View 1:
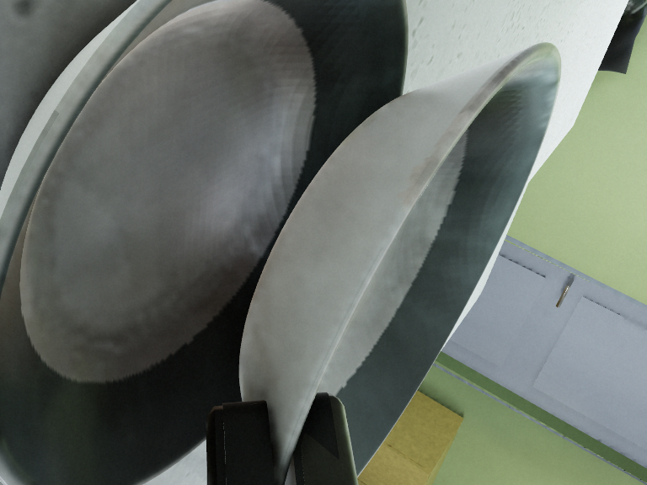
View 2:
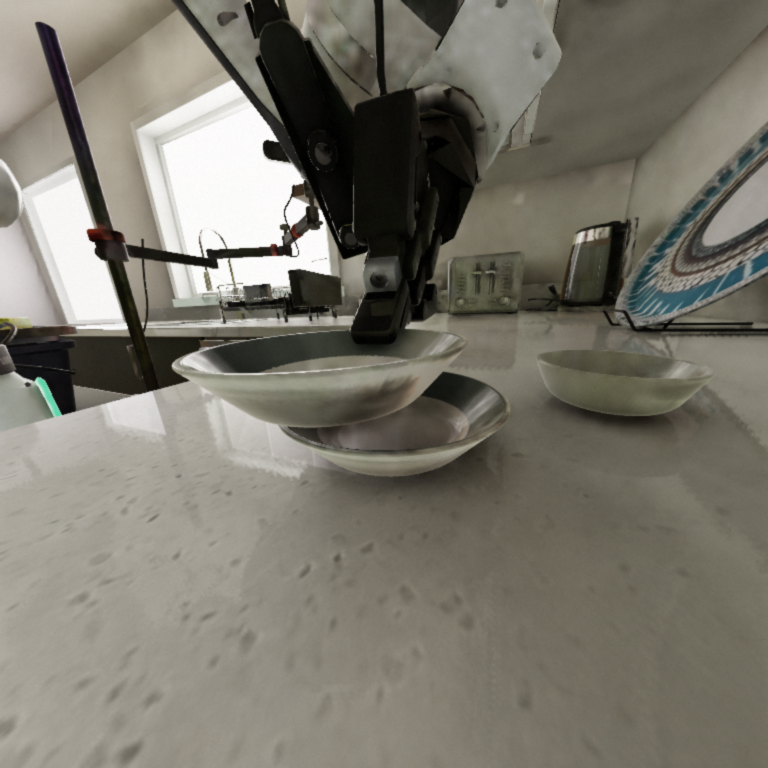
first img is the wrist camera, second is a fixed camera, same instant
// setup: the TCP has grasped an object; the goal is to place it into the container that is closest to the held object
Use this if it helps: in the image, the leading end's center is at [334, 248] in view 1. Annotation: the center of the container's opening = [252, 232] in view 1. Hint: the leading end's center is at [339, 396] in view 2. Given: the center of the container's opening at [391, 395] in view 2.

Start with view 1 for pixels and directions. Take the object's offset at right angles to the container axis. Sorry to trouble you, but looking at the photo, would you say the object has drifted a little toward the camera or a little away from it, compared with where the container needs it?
away
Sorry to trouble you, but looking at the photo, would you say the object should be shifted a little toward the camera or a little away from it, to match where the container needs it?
toward
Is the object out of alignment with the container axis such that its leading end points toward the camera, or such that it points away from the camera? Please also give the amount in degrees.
0°
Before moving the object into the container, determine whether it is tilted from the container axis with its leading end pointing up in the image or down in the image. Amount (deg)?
0°
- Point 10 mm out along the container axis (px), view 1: [307, 262]
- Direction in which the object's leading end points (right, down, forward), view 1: [-0.83, -0.45, 0.34]
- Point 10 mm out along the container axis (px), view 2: [390, 371]
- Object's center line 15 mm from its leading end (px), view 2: [335, 355]
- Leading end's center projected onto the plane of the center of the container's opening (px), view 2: [340, 408]
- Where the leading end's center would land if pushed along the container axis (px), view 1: [312, 236]
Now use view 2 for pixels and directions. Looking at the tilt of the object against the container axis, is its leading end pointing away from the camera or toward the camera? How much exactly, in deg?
0°
